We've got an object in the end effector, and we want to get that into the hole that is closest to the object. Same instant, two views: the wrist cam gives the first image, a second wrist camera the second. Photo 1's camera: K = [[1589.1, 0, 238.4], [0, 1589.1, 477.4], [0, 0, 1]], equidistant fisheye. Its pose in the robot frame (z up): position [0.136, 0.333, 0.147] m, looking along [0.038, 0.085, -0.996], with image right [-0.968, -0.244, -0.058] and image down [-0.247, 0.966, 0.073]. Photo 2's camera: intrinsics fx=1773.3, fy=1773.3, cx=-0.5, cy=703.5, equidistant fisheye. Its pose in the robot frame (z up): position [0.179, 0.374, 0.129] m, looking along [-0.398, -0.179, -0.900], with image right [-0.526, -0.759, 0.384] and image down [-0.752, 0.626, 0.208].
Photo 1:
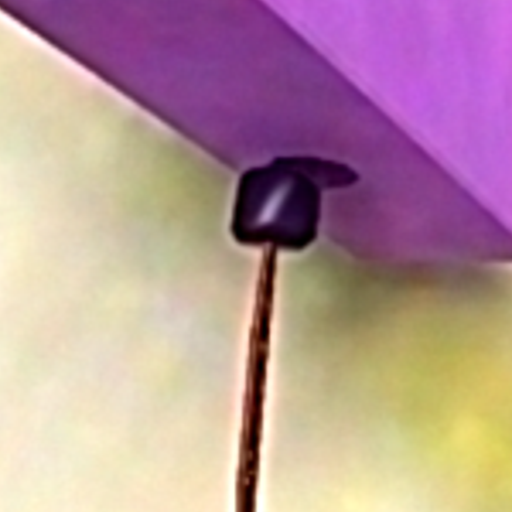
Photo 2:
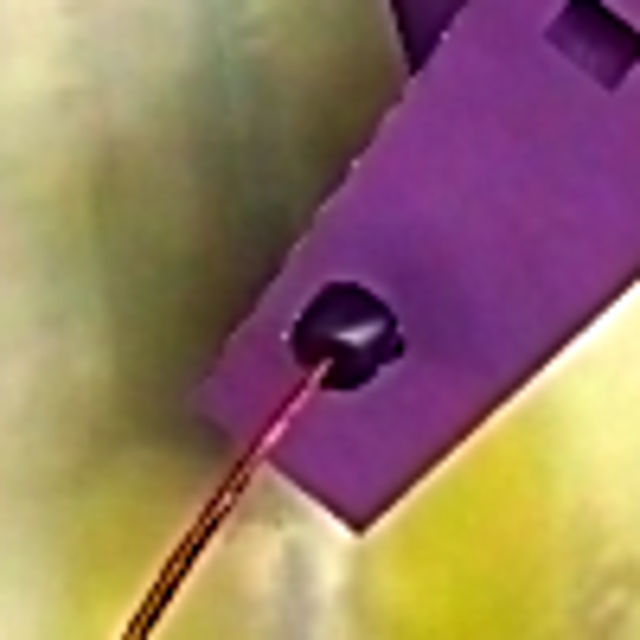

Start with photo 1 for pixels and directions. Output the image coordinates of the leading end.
(277, 176)
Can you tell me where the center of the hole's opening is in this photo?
(315, 174)
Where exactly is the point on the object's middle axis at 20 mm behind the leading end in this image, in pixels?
(254, 452)
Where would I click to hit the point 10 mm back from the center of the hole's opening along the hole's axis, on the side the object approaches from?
(297, 304)
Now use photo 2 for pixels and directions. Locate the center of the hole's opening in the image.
(357, 327)
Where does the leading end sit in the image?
(359, 307)
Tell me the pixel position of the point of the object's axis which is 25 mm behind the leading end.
(151, 602)
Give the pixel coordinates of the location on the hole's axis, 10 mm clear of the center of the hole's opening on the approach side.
(277, 428)
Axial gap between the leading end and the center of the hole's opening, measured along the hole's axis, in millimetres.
1.7 mm
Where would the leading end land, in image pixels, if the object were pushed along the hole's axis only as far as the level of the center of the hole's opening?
(372, 291)
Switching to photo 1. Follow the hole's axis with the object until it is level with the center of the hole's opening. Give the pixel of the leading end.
(280, 154)
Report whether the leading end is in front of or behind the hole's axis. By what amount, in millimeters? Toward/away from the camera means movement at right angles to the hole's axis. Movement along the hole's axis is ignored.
In front, 3.4 mm
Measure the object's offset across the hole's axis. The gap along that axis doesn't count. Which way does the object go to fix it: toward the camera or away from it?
Away from the camera, 3.4 mm.
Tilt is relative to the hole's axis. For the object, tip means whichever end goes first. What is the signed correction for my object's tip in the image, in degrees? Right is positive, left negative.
3°
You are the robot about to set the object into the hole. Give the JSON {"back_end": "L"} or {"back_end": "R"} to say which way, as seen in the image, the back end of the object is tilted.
{"back_end": "R"}
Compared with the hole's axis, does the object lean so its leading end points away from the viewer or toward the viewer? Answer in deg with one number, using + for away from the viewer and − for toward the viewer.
0
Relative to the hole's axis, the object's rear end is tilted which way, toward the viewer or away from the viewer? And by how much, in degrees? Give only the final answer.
0 degrees
